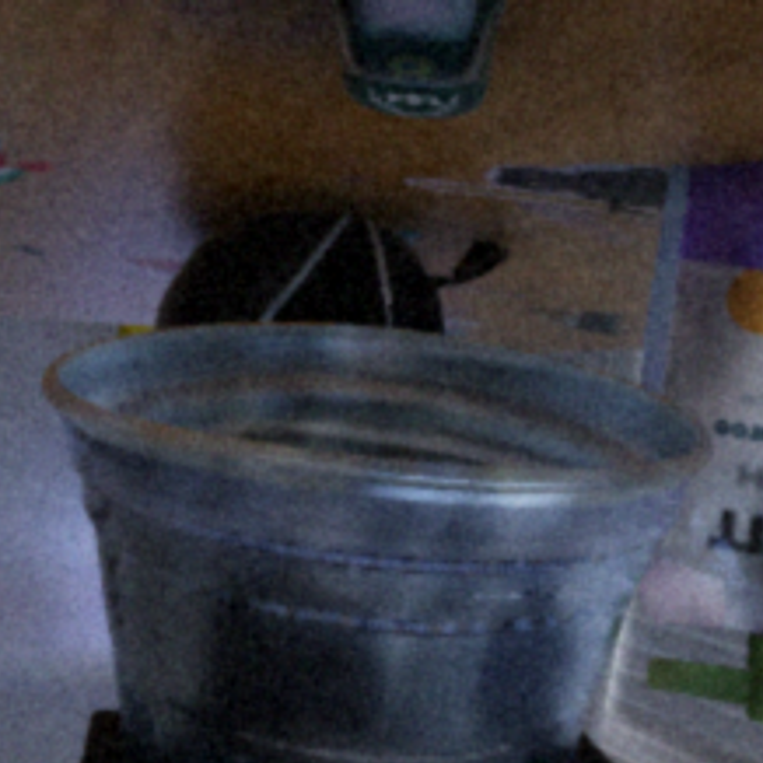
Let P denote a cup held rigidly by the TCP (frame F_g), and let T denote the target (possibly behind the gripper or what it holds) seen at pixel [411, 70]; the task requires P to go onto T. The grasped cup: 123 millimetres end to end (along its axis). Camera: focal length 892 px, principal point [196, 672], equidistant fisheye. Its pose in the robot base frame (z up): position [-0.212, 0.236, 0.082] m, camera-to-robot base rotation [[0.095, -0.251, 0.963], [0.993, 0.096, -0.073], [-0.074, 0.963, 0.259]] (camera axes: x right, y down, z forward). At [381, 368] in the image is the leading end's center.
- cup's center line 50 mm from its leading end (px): [351, 669]
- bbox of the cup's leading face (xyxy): [44, 320, 715, 472]
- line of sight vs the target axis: 65 degrees
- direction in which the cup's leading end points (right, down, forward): [0.02, -0.86, -0.51]
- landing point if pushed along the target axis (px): [399, 69]
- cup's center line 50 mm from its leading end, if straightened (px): [347, 702]
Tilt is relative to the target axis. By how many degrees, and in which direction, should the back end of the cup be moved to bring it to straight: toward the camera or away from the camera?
16°, toward the camera
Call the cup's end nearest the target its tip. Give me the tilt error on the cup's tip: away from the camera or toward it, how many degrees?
Toward the camera, 16°
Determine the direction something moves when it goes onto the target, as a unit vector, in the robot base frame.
[0.00, 0.00, -1.00]
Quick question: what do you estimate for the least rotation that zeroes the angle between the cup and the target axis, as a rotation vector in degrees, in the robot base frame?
[2, -16, 0]
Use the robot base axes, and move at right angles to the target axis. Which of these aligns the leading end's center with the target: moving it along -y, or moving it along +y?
+y
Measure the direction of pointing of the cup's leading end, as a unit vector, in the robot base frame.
[-0.27, -0.03, -0.96]
